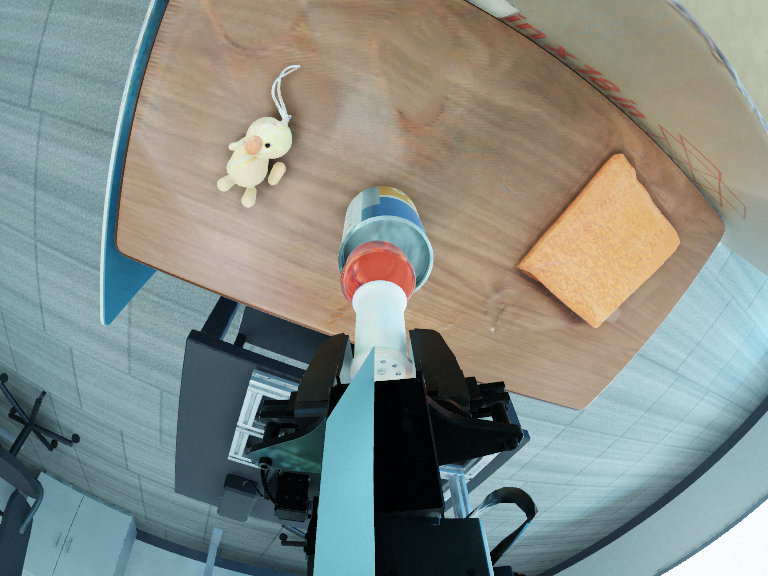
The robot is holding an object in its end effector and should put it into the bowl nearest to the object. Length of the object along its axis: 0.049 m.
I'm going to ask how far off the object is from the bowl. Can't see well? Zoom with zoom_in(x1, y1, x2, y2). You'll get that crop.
zoom_in(250, 200, 470, 420)
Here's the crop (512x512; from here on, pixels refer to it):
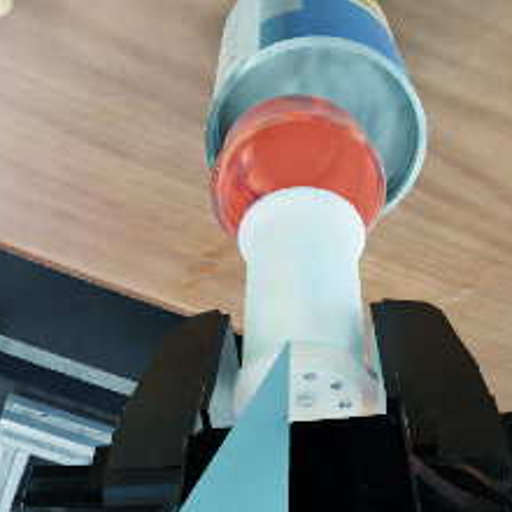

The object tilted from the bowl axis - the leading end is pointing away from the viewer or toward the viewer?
Toward

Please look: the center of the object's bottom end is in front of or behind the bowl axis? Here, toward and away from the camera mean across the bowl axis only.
In front

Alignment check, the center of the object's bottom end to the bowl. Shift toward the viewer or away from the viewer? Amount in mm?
Away, 5.7 mm
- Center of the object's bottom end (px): (301, 236)
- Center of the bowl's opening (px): (298, 193)
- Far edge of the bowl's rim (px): (302, 260)
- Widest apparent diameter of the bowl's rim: 160 px
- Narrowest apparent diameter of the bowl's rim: 138 px
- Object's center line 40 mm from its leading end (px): (304, 367)
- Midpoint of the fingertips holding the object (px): (303, 344)
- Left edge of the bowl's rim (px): (218, 198)
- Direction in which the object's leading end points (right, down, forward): [-0.02, -0.63, 0.78]
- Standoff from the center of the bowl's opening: 29.7 mm
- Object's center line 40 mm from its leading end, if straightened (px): (308, 346)
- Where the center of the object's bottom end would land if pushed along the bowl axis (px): (298, 175)
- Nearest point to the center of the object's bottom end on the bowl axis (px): (302, 256)
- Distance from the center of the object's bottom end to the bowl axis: 5.7 mm
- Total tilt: 8°
